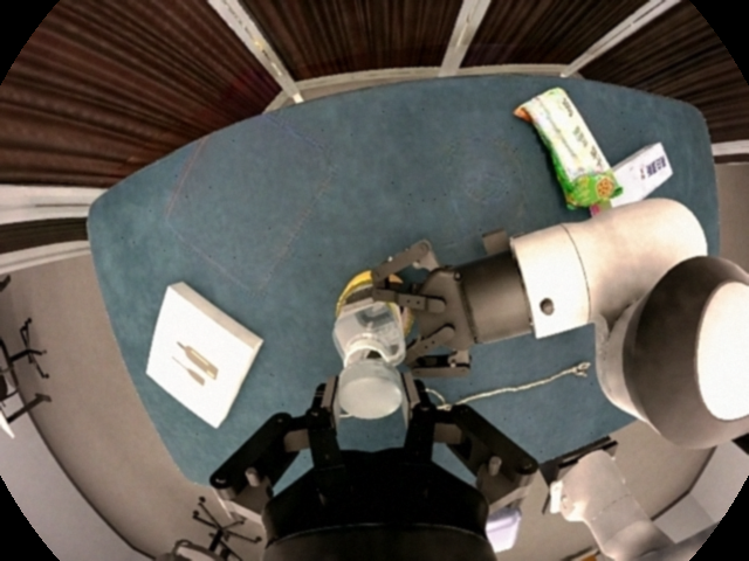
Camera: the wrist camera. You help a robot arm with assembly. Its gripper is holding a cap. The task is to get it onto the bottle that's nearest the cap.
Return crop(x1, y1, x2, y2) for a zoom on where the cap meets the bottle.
crop(310, 290, 430, 410)
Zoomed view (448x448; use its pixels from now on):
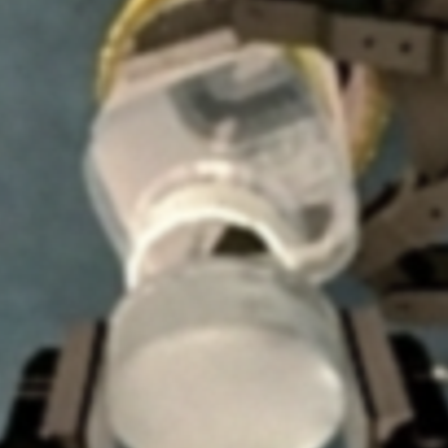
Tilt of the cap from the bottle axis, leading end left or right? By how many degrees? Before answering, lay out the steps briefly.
Leading end at (224, 337)
10 mm back along its center line: (226, 378)
If it were straight, that would be at (220, 367)
The difference has a component of 6.7 px right
At about 5.89 px/mm, that's 6.7 / 5.89 = 1.1 mm
Its tail end leans asin(1.1 / 10) = 6° that way, so its leading end points left
So: 6° left
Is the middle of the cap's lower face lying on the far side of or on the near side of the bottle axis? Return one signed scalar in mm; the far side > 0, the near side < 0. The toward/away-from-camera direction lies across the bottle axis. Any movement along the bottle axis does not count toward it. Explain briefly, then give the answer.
Leading end at (224, 337), bottle at (211, 284)
Gap along the axis ≈ 30.9 mm
Pushed straight on, it lands at (232, 259)
Its miss has a component of 27.1 px to the near side
Scale that way ≈ 4.21 px/mm
Offset = 27.1 / 4.21 = 6.4 mm
So: -6.4
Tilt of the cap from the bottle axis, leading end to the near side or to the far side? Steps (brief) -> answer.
If it were straight, the cap would be seen about 32° from end-on
It's seen about 46° from end-on
Its tail end leans 46 - 32 = 14° to the far side, so its leading end points to the near side
So: near side
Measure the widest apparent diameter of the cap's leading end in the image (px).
228
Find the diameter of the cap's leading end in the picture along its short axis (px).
155
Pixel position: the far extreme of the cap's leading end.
(211, 409)
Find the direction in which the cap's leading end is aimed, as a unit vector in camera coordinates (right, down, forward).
[-0.05, -0.44, 0.90]
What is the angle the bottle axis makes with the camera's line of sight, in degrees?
29
